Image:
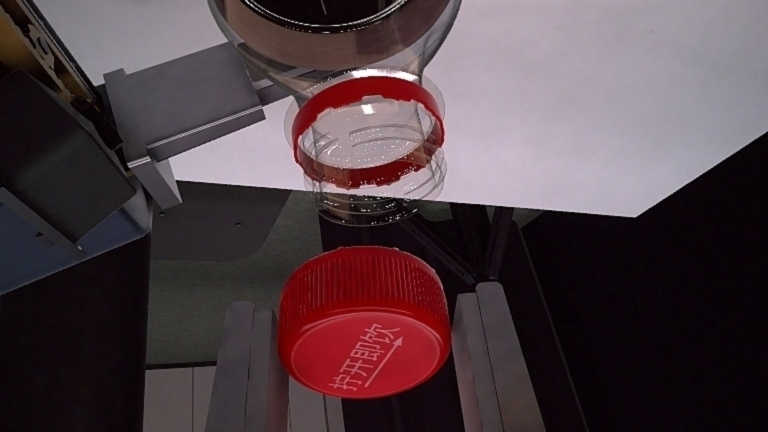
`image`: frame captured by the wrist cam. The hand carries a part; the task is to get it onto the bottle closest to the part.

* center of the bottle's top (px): x=379, y=195
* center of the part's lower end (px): x=362, y=300
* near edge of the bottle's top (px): x=374, y=156
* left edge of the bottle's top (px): x=312, y=206
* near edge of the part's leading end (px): x=353, y=244
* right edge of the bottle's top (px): x=445, y=183
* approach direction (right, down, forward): [-0.16, -0.87, 0.47]
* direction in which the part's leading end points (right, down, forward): [-0.07, -0.68, 0.73]
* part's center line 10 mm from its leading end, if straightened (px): x=371, y=353
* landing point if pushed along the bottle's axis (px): x=350, y=219

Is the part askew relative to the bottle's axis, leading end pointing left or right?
right

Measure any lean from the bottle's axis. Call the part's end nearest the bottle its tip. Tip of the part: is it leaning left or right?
Right.

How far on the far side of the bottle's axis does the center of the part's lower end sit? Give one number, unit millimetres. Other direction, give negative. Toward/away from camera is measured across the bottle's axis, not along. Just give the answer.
+7

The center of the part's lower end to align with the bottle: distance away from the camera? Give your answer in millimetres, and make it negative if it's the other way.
-7

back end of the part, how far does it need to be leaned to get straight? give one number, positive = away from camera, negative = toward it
+19°

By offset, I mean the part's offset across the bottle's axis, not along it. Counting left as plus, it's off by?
6 mm

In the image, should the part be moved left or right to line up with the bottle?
Right
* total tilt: 19°
